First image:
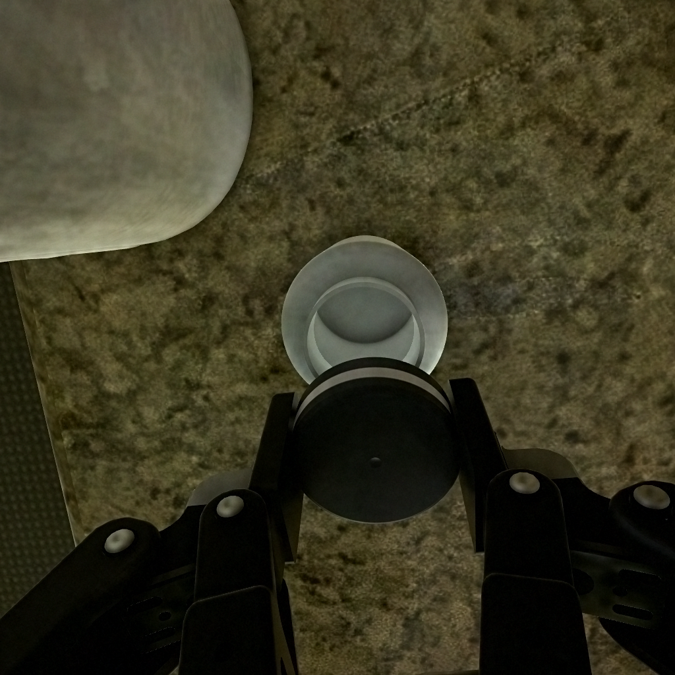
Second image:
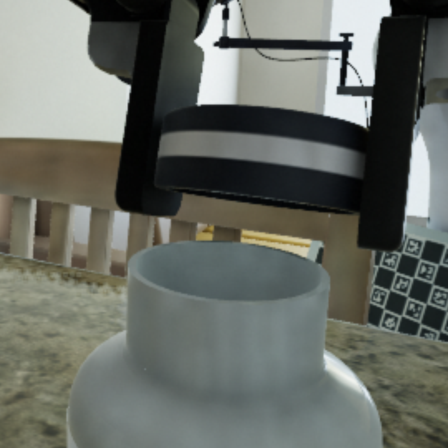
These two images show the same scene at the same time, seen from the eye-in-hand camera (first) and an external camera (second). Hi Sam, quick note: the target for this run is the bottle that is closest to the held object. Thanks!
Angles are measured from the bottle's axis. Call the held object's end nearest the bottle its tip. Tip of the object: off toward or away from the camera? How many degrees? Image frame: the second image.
Toward, 13.1°
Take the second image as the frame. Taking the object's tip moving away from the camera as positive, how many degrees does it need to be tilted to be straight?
13.1°
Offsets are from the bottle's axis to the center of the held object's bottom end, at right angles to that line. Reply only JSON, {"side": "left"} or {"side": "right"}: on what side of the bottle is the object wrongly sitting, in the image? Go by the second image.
{"side": "right"}
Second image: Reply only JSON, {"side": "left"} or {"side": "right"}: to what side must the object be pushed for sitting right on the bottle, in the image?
{"side": "left"}
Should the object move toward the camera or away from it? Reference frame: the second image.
toward
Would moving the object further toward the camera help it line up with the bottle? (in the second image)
Yes
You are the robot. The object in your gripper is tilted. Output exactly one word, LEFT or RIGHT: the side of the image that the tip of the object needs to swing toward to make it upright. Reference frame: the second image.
RIGHT
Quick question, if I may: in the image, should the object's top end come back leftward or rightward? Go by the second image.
It should come back 4.3° leftward.
